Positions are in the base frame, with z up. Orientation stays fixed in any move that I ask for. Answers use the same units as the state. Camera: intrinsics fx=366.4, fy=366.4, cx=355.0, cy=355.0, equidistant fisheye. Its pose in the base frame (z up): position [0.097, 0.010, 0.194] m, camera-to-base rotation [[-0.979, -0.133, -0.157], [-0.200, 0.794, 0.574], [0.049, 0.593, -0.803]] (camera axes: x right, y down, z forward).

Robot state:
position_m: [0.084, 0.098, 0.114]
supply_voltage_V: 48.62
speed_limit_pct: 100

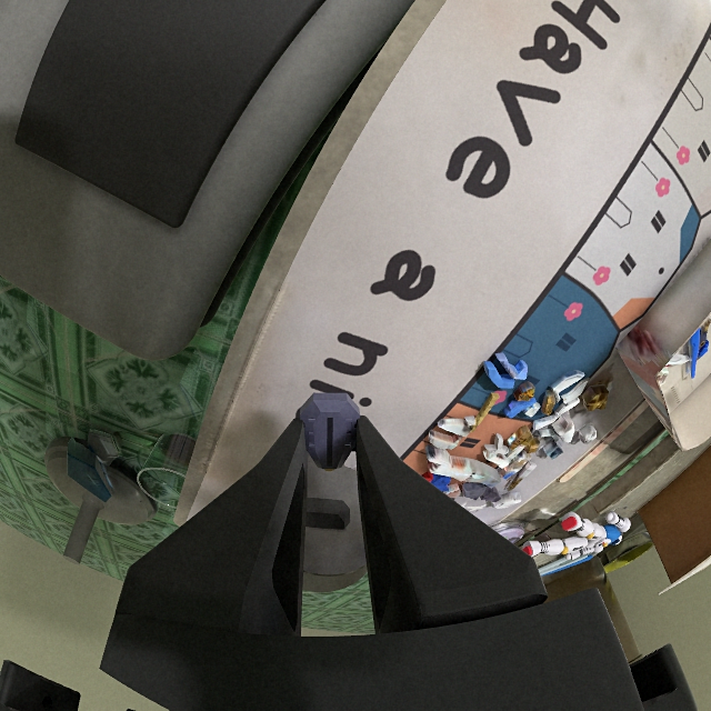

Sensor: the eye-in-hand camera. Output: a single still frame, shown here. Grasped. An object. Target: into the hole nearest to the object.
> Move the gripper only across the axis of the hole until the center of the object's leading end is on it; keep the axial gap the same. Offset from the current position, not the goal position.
[-0.004, 0.000, -0.005]
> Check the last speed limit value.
100%
